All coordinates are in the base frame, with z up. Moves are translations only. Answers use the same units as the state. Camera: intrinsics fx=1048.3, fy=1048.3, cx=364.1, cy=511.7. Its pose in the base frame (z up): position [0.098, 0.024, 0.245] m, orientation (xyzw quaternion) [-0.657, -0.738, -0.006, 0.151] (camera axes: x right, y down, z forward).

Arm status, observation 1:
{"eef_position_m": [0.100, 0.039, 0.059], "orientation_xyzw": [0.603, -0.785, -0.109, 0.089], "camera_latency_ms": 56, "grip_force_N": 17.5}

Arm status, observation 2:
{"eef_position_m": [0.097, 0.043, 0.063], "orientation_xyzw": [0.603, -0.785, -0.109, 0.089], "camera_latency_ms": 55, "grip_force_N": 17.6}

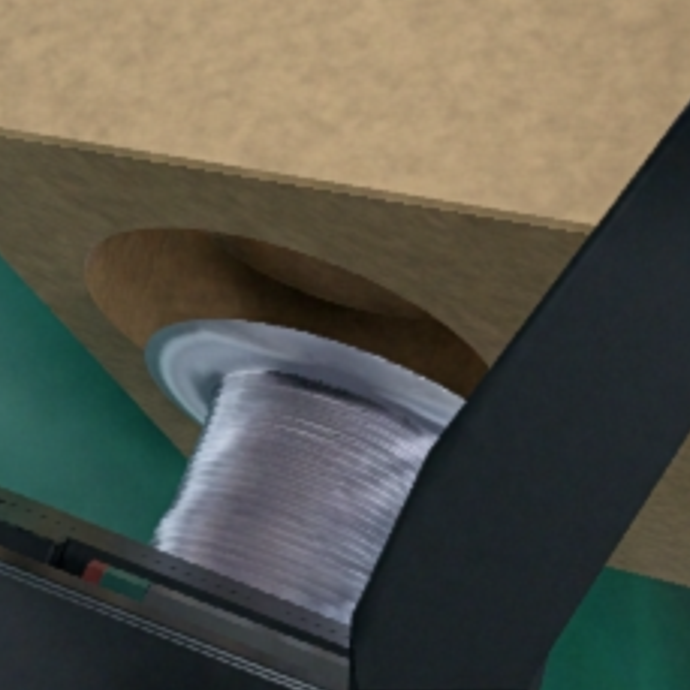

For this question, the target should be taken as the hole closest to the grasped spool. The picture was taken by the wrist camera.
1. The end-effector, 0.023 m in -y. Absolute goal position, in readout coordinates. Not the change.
[0.097, 0.020, 0.063]
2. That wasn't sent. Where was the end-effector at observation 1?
[0.100, 0.039, 0.059]
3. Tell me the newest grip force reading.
17.6 N
